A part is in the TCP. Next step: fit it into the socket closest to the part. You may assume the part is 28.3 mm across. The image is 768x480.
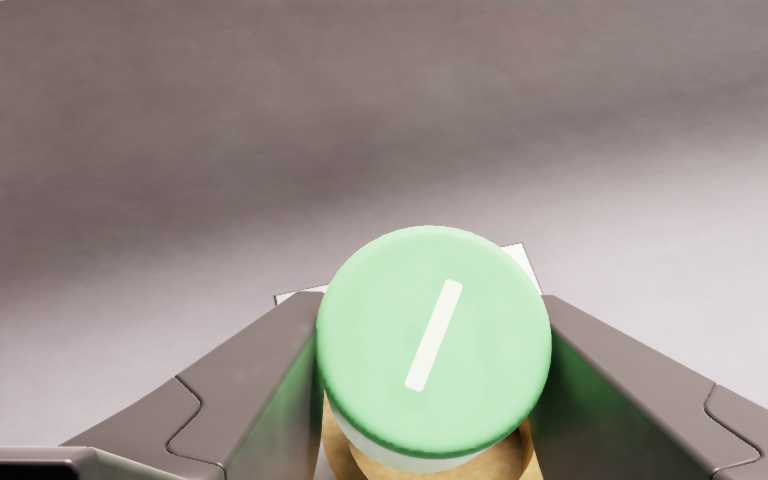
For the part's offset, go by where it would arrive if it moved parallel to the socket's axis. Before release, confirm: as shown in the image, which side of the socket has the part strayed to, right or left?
Left

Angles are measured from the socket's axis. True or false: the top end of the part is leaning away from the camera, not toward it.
False

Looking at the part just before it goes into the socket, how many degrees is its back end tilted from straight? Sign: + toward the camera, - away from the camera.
+12.3°

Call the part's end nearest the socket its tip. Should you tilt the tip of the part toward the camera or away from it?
toward

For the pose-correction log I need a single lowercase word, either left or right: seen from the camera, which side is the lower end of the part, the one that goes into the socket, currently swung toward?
left

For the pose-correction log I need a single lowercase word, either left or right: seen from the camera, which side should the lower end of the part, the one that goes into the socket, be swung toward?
right
